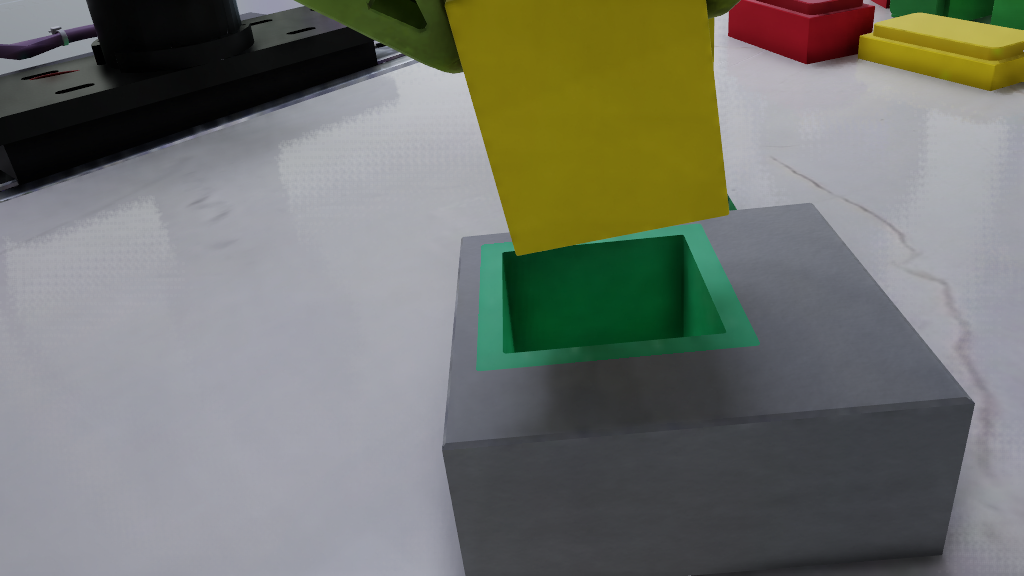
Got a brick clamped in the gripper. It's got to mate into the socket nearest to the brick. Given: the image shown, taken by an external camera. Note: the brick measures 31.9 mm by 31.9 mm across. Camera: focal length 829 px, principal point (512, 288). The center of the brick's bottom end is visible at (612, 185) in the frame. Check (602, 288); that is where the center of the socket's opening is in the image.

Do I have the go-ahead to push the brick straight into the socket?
No. Tilt the brick's top 8 deg right and 5 deg away from the camera, pivoting on its bottom. Turn it 3 deg counterclockwise, as seen from its top. Move the brick 3 mm left and 2 mm away from the camera. Then guide it straight in.

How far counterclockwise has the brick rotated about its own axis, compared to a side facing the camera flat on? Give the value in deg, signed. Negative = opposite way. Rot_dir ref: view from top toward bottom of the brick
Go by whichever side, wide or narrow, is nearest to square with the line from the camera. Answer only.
-1
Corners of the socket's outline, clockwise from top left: (502, 252), (683, 234), (727, 333), (502, 353)
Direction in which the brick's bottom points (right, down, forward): [0.24, 0.80, 0.55]
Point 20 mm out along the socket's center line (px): (596, 183)
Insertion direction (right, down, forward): [0.10, 0.86, 0.49]
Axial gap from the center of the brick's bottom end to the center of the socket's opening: 20 mm
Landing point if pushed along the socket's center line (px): (617, 292)
